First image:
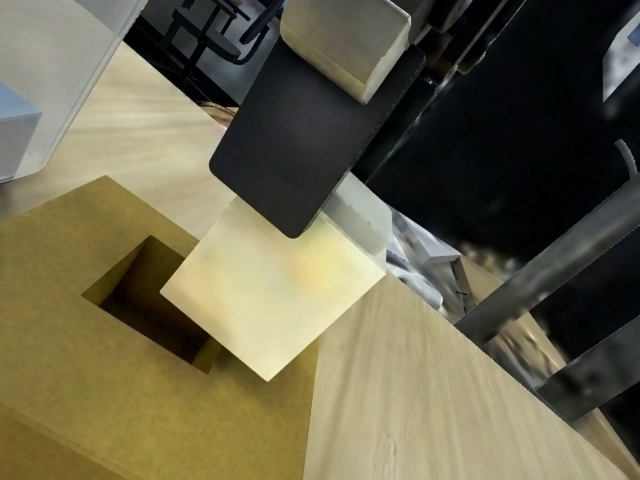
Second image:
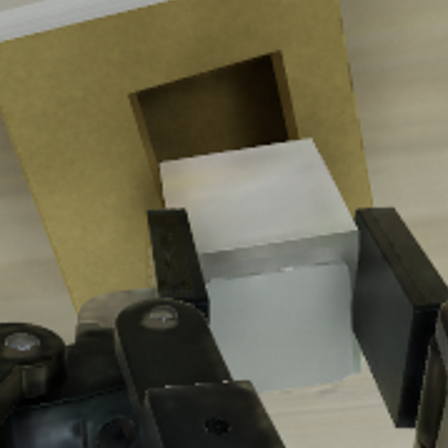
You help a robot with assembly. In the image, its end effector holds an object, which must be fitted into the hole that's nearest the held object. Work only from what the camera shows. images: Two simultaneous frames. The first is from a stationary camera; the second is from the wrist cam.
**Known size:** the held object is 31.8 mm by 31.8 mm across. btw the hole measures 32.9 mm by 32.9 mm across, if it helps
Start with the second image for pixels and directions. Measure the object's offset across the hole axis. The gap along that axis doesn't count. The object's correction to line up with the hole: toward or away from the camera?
Toward
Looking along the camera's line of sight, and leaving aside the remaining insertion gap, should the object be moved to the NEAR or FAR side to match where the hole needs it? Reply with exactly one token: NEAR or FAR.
NEAR
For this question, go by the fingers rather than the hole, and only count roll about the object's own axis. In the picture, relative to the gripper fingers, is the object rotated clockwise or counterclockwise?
It's rotated counterclockwise.
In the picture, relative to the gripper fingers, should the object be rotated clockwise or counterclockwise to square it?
It should be rotated clockwise.
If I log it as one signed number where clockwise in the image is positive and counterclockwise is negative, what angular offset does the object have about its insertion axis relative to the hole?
7°
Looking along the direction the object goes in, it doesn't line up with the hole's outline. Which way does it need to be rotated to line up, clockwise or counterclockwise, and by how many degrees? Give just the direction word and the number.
counterclockwise 7
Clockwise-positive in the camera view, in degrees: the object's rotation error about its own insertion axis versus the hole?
7°
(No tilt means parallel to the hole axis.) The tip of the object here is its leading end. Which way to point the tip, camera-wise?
Away from the camera.
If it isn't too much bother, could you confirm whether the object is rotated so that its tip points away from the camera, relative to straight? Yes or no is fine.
No
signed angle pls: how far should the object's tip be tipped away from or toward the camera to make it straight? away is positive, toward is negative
+2°
